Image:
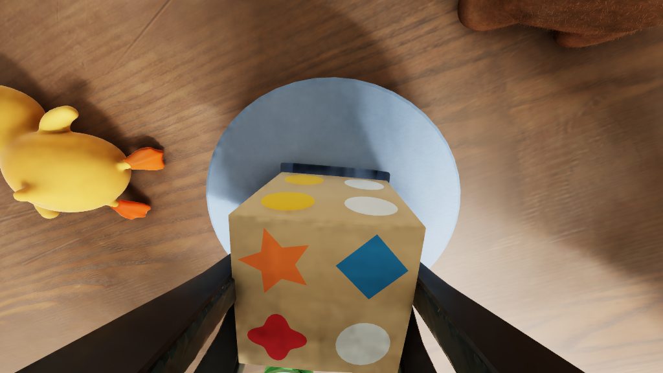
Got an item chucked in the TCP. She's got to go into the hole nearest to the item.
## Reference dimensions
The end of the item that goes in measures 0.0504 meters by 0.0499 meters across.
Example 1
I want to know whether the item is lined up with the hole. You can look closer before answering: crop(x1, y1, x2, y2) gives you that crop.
crop(220, 63, 530, 373)
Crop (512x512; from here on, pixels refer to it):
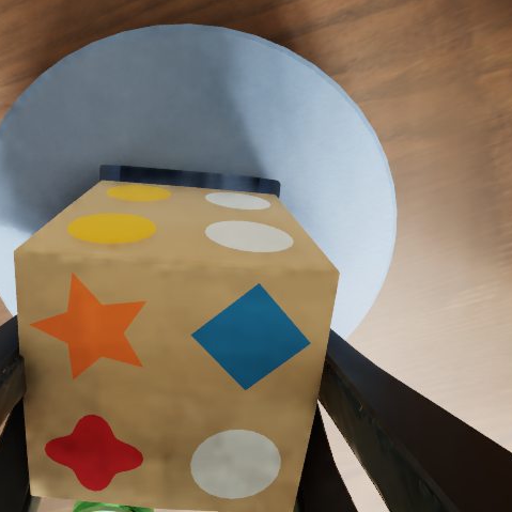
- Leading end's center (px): [180, 266]
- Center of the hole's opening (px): [182, 252]
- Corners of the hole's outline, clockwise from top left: [98, 161], [283, 179], [253, 329], [97, 313]
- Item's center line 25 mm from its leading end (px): [176, 314]
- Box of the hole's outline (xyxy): [97, 161, 283, 329]
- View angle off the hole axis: 29°
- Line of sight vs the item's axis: 26°
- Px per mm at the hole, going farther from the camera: 3.0
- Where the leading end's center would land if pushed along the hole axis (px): [181, 262]
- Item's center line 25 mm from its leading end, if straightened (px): [175, 323]
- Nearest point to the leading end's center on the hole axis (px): [182, 256]
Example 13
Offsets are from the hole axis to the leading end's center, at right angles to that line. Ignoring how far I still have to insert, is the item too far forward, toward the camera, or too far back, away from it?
It's too far back.
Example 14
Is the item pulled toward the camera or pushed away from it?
pushed
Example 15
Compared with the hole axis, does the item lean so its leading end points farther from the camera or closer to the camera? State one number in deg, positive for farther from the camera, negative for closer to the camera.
6
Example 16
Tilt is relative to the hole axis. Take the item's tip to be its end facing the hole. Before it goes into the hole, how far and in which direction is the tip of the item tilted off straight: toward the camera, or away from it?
6° away from the camera
